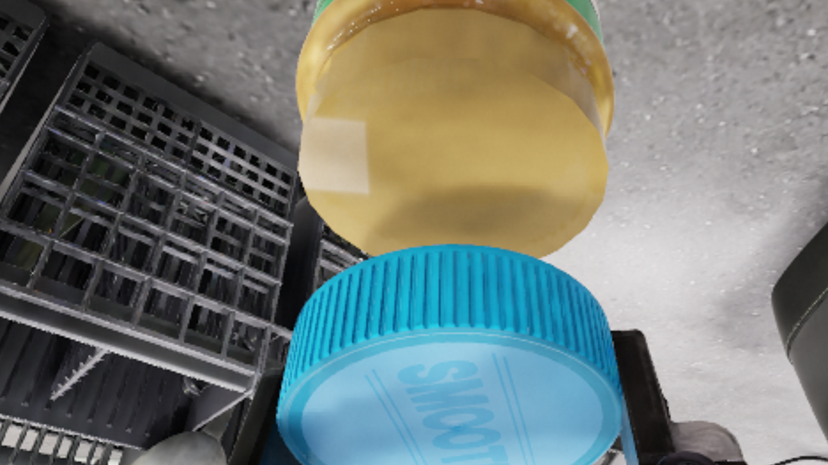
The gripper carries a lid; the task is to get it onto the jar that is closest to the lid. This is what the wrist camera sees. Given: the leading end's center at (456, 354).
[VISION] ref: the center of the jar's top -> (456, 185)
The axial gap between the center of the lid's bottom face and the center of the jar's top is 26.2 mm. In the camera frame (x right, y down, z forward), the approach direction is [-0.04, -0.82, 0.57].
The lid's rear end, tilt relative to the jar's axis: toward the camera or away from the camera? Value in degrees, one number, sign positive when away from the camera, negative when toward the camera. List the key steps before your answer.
If it were straight, the lid would be seen about 61° from end-on
It's seen about 54° from end-on
Its rear end leans 61 - 54 = 7° toward the camera, so its leading end points away from the camera
Final answer: -7

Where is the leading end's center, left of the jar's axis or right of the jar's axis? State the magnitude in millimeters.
right, 1.0 mm

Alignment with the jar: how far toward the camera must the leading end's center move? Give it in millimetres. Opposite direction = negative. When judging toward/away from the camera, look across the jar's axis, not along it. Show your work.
Leading end at (456, 354), jar at (456, 185)
Gap along the axis ≈ 26.2 mm
Pushed straight on, it lands at (458, 263)
Its miss has a component of 76.9 px away from the camera
Scale that way ≈ 2.75 px/mm
Offset = 76.9 / 2.75 = 28.0 mm
Final answer: +28.0

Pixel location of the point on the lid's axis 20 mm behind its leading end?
(455, 431)

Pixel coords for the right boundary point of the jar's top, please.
(606, 193)

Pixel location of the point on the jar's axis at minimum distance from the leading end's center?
(453, 283)
